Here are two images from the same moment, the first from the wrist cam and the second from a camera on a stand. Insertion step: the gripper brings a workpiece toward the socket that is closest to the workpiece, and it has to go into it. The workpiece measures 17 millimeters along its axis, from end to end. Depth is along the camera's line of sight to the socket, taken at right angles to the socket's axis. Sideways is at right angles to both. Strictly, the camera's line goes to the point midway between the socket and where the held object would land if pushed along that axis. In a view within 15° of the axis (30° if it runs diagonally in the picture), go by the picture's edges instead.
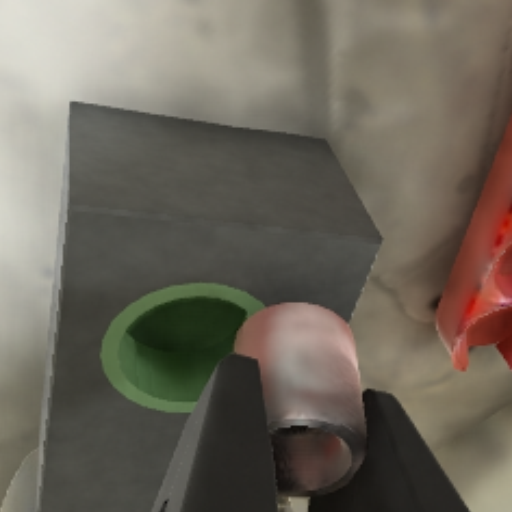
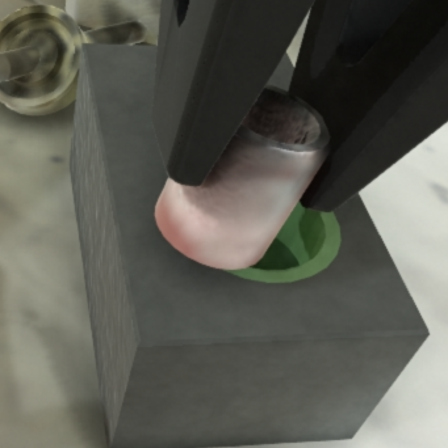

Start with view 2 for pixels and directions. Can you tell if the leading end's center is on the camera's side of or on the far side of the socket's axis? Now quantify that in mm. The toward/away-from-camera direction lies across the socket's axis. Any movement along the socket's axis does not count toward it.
11.2 mm to the camera's side
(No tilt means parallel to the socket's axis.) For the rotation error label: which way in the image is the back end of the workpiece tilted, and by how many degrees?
Right, 8°
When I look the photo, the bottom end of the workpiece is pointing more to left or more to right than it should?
left
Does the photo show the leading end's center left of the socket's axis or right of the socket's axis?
left
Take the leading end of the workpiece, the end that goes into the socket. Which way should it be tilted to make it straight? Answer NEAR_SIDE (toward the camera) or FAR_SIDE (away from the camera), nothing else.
FAR_SIDE
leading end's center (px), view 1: (293,348)
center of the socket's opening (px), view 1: (192,352)
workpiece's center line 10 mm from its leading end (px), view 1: (297,411)
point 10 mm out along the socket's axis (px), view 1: (202,409)
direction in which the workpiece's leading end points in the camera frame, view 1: [0.01, -0.65, 0.76]
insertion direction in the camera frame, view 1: [-0.17, -0.64, 0.75]
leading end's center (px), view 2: (210,226)
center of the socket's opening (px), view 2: (258,219)
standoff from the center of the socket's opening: 6.7 mm
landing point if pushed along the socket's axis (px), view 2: (199,263)
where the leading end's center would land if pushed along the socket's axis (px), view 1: (281,312)
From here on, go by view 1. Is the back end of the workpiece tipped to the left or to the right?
left
